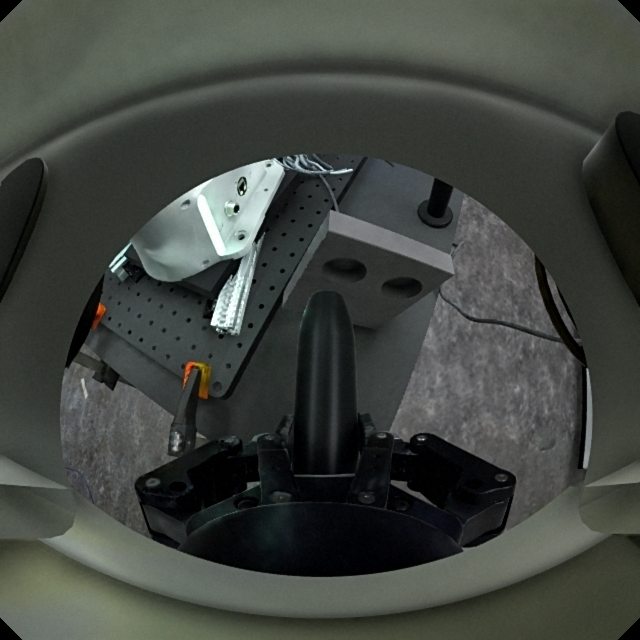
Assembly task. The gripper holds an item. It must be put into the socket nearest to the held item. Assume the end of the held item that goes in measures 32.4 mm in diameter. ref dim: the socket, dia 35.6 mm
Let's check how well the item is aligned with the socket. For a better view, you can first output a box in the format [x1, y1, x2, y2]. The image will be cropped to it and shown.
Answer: [190, 160, 490, 460]
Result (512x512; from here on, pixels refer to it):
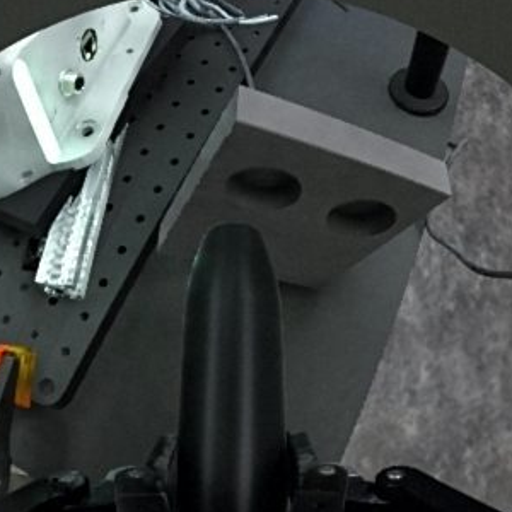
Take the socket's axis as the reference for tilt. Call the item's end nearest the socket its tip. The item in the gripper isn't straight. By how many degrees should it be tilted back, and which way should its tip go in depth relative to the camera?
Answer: 4°, tip toward the camera
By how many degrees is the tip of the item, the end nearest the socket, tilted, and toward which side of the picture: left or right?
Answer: 3° to the left
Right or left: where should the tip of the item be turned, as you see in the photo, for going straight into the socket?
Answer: right
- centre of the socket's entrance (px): [262, 190]
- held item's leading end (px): [233, 236]
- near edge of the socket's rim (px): [265, 166]
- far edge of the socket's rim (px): [260, 211]
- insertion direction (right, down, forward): [0.07, -0.90, 0.42]
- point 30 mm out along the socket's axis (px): [260, 248]
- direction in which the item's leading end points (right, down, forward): [0.01, -0.87, 0.49]
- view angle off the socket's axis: 56°
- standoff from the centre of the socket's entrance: 25.3 mm
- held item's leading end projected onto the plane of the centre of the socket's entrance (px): [236, 188]
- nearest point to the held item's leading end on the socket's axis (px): [260, 239]
